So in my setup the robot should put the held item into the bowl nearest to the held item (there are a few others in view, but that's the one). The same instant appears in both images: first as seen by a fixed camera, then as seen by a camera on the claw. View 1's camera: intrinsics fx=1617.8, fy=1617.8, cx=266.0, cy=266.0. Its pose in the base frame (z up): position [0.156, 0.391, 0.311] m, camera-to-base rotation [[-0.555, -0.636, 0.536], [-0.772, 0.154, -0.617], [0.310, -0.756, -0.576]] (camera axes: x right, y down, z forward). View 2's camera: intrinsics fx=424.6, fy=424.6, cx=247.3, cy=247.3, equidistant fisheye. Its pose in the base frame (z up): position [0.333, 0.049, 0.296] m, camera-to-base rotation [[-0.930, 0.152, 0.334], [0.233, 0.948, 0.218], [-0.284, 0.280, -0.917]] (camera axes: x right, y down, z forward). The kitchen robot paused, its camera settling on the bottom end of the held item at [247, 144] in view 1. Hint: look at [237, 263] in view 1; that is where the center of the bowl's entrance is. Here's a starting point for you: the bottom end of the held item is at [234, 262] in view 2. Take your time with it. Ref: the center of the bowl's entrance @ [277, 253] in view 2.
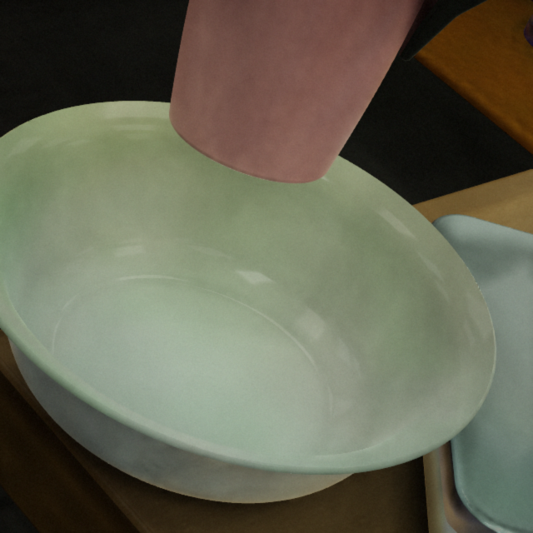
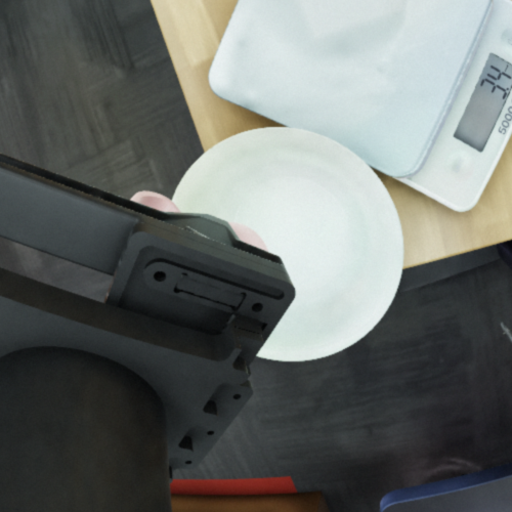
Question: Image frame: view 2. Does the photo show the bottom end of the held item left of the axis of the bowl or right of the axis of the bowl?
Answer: Left

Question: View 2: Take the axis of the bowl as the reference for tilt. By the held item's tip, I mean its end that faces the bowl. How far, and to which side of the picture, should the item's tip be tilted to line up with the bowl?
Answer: 8.9° to the left

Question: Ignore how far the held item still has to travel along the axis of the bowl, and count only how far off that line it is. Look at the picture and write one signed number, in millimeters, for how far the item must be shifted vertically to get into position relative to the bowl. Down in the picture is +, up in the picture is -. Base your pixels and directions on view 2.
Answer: +1.4 mm

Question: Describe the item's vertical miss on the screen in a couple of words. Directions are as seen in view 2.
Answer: Too far up

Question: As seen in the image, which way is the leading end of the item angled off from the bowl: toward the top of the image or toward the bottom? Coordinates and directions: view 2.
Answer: bottom
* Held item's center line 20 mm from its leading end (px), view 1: [271, 80]
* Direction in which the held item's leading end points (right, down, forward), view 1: [-0.33, 0.84, 0.42]
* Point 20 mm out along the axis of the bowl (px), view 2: [270, 263]
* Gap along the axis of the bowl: 27.7 mm
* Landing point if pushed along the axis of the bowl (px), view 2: [247, 248]
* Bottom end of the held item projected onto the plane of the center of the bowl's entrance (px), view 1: [218, 220]

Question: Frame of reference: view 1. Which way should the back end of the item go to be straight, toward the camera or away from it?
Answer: Toward the camera, by 10.5°.
